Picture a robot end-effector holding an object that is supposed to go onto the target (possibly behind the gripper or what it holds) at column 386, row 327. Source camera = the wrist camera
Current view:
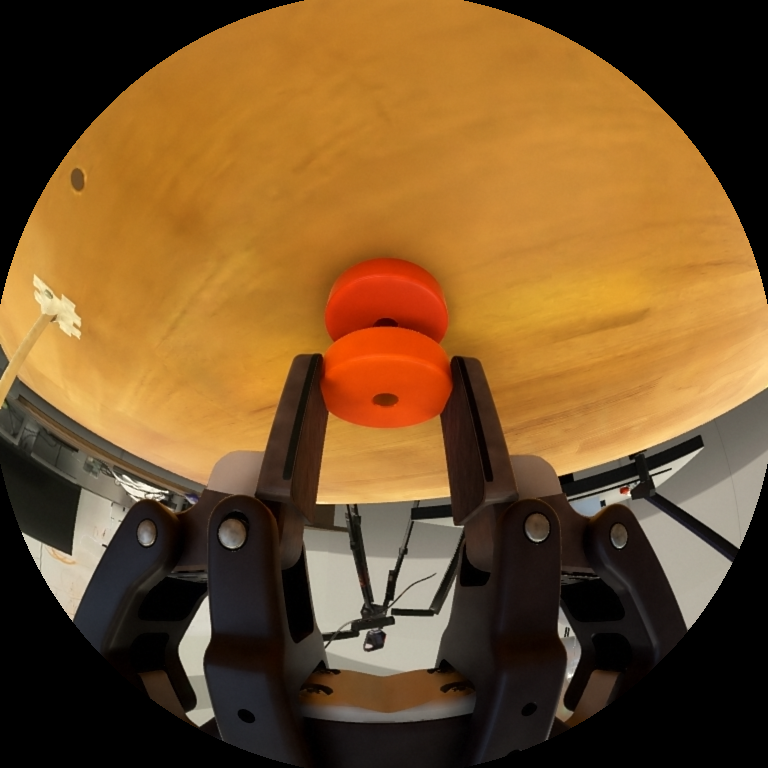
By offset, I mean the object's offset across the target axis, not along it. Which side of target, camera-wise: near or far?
Far.
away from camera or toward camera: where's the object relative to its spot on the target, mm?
away from camera, 6.7 mm
